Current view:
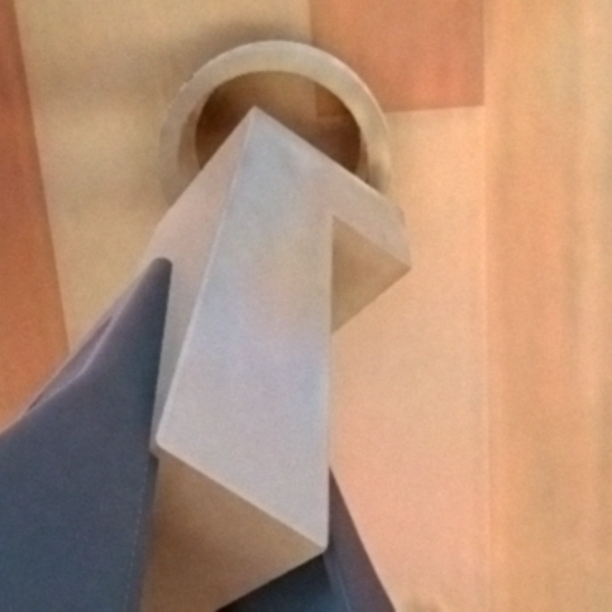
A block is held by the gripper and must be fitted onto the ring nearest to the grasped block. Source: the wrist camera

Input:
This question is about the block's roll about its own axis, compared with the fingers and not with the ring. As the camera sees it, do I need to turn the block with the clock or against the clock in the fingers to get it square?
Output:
with

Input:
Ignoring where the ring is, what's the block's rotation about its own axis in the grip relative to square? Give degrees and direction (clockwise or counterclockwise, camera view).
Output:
6° counterclockwise

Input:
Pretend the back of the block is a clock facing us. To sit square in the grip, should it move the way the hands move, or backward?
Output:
It should move the way the hands move, 6°.

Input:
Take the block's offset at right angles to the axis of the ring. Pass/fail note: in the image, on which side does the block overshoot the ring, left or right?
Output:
Right

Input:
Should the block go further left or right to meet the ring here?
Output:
left

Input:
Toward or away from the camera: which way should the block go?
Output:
Toward the camera

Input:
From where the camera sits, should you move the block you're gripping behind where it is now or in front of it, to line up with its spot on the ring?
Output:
In front

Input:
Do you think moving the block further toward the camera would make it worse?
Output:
No

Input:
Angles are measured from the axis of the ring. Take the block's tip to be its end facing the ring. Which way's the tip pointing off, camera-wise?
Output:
Toward the camera.

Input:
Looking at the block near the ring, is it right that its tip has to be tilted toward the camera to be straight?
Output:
No
